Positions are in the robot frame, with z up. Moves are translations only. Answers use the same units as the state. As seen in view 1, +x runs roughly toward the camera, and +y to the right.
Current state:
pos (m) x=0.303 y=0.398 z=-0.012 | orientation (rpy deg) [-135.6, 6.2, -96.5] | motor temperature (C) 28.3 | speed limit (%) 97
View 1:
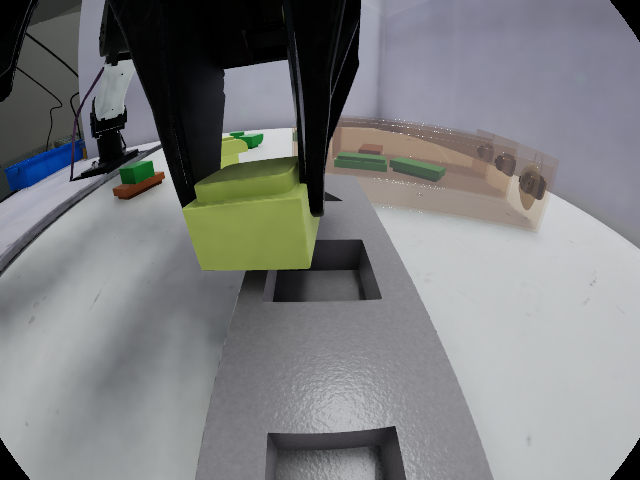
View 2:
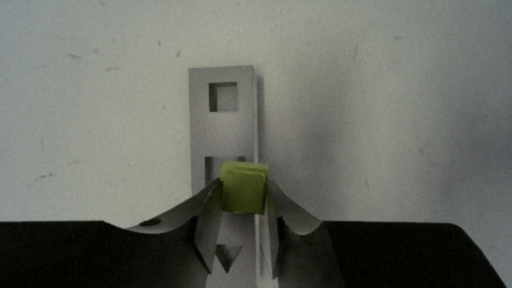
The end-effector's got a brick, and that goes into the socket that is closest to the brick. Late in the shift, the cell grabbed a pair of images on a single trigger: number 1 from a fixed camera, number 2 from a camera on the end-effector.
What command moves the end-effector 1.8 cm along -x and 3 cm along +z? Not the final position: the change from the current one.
x=-0.018 y=0.000 z=0.030

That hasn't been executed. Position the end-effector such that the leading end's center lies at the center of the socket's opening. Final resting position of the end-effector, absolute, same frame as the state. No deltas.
x=0.308 y=0.415 z=-0.019

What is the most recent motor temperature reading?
28.3 C
